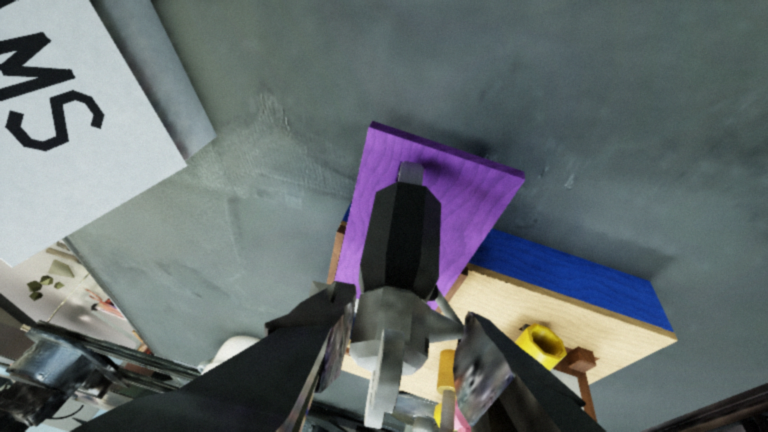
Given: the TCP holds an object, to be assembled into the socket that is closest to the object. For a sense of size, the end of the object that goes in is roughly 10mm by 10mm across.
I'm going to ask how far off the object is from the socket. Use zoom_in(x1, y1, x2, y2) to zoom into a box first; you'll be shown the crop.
zoom_in(330, 120, 480, 270)
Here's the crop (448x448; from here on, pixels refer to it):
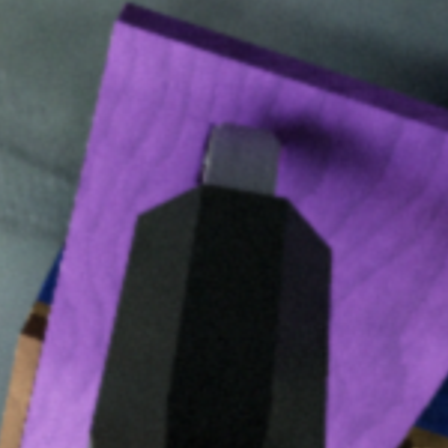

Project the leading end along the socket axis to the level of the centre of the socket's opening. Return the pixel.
(247, 129)

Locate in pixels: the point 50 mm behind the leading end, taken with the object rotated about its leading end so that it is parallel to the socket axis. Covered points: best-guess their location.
(173, 379)

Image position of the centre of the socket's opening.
(237, 167)

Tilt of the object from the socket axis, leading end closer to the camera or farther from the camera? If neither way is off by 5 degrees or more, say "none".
Closer

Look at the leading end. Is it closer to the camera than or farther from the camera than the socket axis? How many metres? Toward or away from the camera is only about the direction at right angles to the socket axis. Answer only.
Closer, 0.007 m

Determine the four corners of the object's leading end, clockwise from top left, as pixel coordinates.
(221, 117), (274, 127), (264, 167), (212, 158)

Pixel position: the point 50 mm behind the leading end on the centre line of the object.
(207, 417)

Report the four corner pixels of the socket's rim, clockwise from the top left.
(213, 126), (284, 150), (261, 206), (194, 183)

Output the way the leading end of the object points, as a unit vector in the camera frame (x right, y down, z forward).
[0.14, -0.75, 0.65]

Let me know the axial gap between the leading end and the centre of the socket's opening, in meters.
0.004 m

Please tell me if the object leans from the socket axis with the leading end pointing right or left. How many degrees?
Left, 6 degrees

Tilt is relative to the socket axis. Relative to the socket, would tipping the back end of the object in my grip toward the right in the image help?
No

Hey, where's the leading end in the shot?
(243, 143)

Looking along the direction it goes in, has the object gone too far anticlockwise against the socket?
Yes

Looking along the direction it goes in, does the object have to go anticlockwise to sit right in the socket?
No

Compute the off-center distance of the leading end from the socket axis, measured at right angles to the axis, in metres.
0.007 m
